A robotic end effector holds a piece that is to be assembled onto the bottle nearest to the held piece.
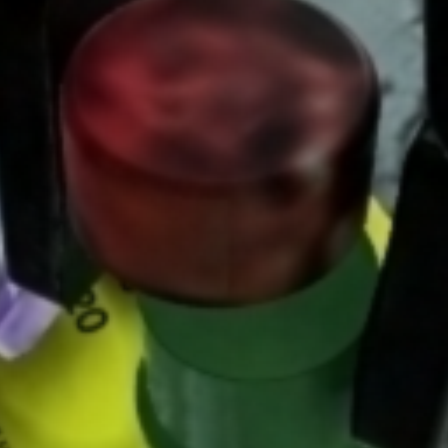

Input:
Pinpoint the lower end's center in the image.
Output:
(218, 194)
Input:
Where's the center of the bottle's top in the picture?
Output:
(257, 275)
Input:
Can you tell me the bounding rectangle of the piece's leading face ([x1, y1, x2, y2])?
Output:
[68, 91, 369, 310]
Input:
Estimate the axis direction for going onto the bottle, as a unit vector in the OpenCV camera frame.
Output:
[0.07, 0.55, 0.83]
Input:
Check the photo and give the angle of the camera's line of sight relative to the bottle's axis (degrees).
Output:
34°
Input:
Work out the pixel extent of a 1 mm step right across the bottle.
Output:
11.6
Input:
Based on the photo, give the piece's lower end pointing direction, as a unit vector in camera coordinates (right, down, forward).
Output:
[0.01, 0.65, 0.76]
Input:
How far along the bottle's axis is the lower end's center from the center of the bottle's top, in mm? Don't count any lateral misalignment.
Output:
11.4 mm
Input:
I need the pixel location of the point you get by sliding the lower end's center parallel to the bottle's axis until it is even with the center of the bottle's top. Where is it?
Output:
(224, 273)
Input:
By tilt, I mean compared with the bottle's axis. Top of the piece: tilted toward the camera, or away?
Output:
Away
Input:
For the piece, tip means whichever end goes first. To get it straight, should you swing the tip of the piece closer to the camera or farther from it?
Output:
farther
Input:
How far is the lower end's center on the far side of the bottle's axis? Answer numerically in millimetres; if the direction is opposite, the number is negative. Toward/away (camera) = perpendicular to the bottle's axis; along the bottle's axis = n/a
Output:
0.5
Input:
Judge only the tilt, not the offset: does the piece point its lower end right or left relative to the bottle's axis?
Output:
Left
